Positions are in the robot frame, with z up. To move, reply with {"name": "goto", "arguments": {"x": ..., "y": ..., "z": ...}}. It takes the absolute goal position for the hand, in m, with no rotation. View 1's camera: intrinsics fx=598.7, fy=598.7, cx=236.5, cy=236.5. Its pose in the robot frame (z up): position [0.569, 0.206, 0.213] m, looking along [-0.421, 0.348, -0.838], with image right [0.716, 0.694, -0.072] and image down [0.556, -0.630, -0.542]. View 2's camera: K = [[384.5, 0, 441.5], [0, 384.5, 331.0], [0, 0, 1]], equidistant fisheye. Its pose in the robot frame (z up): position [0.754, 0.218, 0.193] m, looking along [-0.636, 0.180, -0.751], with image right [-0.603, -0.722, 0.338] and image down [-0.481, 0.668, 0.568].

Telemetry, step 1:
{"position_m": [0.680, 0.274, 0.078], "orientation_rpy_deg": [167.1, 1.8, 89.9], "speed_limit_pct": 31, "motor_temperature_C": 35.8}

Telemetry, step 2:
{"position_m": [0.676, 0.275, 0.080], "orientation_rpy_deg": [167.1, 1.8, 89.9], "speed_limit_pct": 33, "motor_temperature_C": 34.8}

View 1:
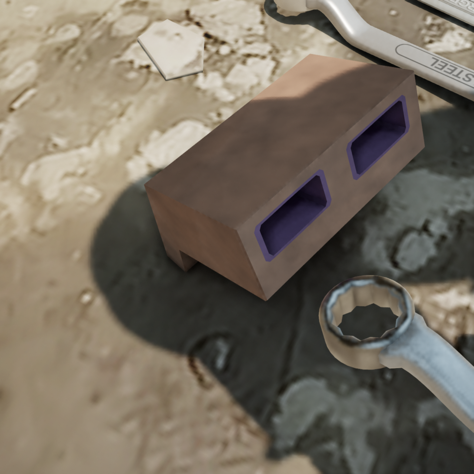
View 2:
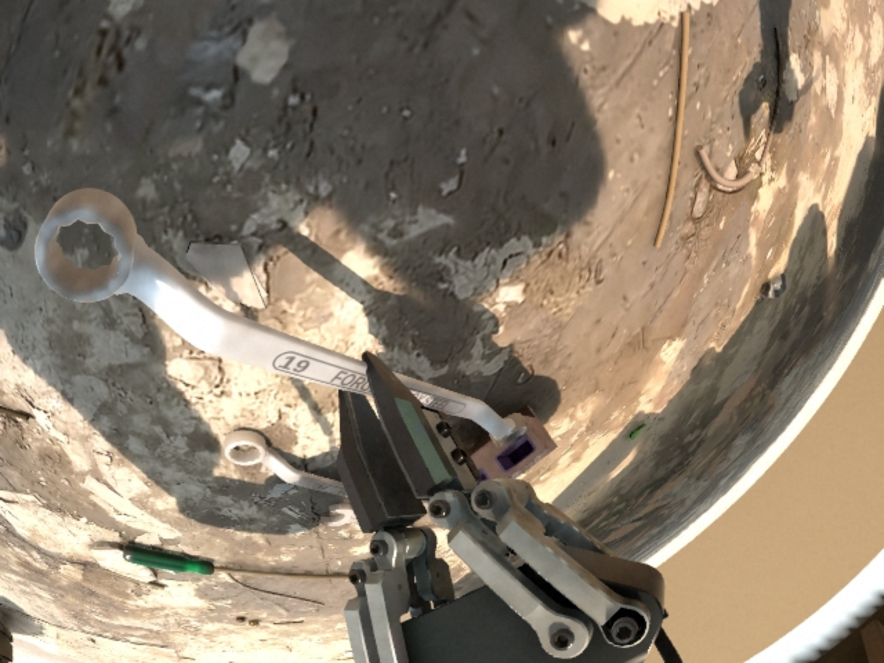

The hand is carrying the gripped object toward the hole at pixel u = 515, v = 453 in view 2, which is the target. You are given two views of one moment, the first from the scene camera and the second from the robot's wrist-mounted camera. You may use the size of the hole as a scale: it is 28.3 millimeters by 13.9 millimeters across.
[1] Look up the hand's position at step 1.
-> [0.680, 0.274, 0.078]

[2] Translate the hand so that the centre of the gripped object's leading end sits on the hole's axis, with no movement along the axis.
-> {"name": "goto", "arguments": {"x": 0.673, "y": 0.291, "z": 0.089}}
